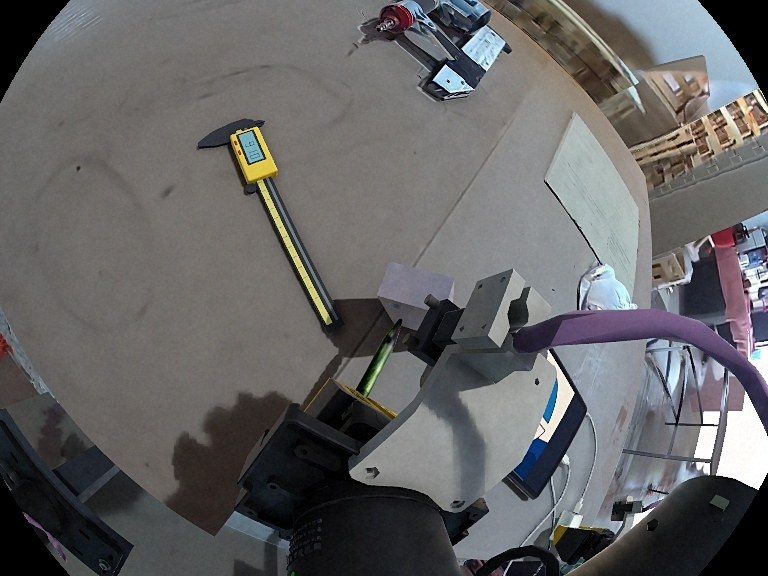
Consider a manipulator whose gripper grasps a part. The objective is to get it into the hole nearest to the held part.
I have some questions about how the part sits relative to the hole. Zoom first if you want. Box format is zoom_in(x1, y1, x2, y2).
zoom_in(360, 260, 460, 360)
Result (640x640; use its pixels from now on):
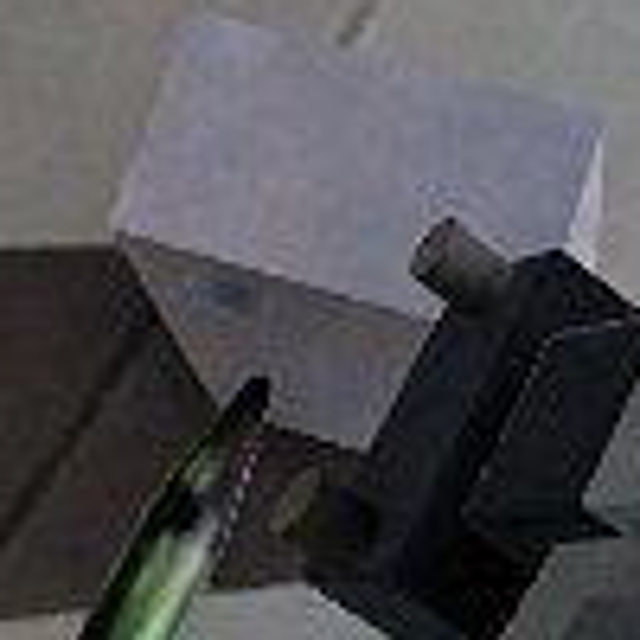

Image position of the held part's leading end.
(265, 374)

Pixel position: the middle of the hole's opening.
(227, 294)

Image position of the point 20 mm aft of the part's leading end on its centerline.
(187, 522)

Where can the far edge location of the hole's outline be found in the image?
(224, 306)

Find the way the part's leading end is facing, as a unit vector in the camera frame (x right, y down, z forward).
[0.45, -0.78, 0.44]

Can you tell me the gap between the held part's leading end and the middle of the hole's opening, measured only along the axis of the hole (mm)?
6.4

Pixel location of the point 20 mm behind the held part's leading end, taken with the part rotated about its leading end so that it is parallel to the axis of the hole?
(205, 537)

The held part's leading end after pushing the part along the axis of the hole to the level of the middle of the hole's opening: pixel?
(283, 323)

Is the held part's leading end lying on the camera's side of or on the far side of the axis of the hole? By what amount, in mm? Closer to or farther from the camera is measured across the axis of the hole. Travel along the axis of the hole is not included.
Unclear from this view: somewhere between 1.0 mm to the far side and 14.0 mm to the far side. A closer look or another angle would help.

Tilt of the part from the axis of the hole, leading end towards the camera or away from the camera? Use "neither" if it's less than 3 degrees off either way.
Away

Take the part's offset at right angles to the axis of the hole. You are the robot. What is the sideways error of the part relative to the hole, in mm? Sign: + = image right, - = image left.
+7.1 mm

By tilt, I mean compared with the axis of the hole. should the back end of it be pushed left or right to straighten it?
right
